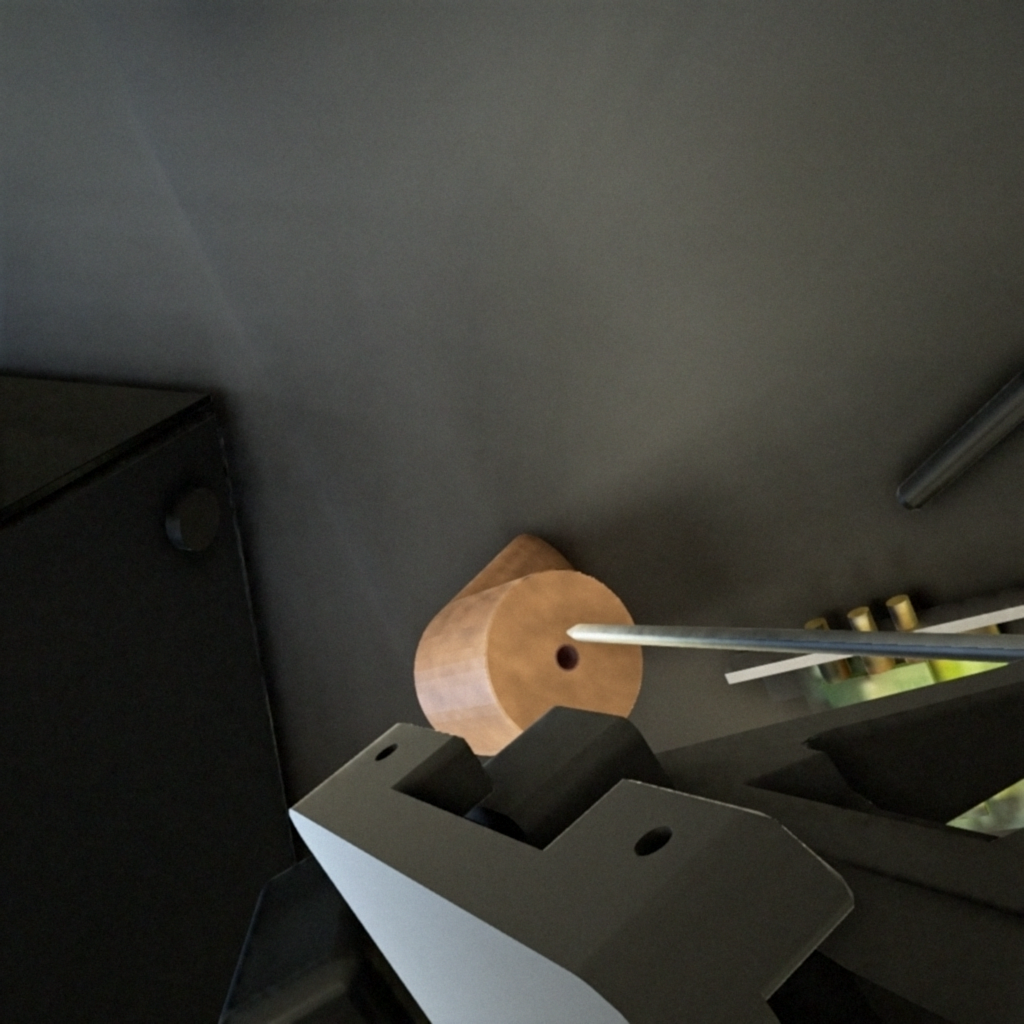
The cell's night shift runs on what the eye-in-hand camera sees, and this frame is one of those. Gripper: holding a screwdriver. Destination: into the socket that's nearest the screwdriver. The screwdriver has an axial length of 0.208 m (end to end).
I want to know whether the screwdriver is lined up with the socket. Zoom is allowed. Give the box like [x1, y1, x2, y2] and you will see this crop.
[520, 580, 630, 690]
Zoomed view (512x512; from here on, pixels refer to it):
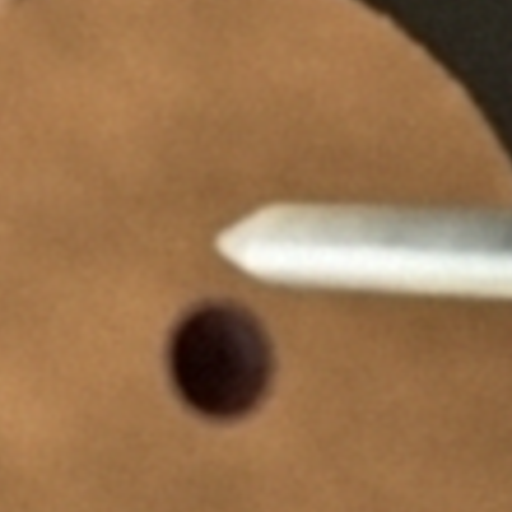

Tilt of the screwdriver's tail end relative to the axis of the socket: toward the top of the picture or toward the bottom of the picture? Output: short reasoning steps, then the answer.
Leading end at (224, 243)
20 mm back along its center line: (422, 251)
If it were straight, that would be at (429, 193)
The difference has a component of 55.9 px toward the bottom of the picture
At about 21.12 px/mm, that's 55.9 / 21.12 = 2.6 mm
Its tail end leans asin(2.6 / 20) = 7° that way, so its leading end points toward the top of the picture
Answer: Down

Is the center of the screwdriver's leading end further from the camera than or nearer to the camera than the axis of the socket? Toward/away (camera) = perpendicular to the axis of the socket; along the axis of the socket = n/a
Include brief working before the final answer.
Leading end at (224, 243), socket at (219, 361)
Gap along the axis ≈ 5.6 mm
Pushed straight in, it lands at (171, 256)
Its miss has a component of 23.4 px nearer to the camera
Scale that way ≈ 16.84 px/mm
Offset = 23.4 / 16.84 = 1.4 mm
Answer: Nearer

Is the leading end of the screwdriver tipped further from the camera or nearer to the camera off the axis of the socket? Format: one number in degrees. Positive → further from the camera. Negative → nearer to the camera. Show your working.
If it were straight, the screwdriver would be seen about 30° from end-on
It's seen about 28° from end-on
Its tail end leans 30 - 28 = 2° nearer to the camera, so its leading end points further from the camera
Answer: 2
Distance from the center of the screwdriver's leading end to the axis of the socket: 6.0 mm
